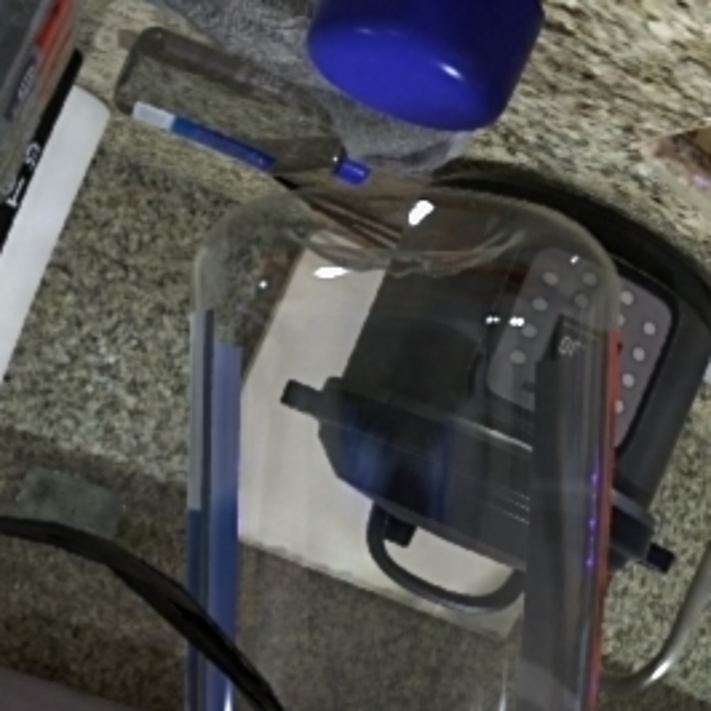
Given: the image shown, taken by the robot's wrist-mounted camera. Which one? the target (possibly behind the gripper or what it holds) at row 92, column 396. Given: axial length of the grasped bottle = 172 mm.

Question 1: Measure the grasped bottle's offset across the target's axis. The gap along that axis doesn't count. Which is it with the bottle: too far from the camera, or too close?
Too far from the camera, 13 mm.
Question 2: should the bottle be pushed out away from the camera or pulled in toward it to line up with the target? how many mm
pulled in toward the camera, 13 mm
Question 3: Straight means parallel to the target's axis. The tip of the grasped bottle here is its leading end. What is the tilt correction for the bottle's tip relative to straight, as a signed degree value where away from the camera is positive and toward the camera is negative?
-2°
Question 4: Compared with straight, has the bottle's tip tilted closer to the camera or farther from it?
Farther from the camera.
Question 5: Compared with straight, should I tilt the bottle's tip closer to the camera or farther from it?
Closer to the camera.
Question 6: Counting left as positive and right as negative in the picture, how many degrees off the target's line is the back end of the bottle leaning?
-21°
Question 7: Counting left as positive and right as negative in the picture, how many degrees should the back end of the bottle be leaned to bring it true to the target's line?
21°
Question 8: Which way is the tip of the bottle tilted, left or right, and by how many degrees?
Left, 21 degrees
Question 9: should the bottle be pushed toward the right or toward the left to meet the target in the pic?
toward the left
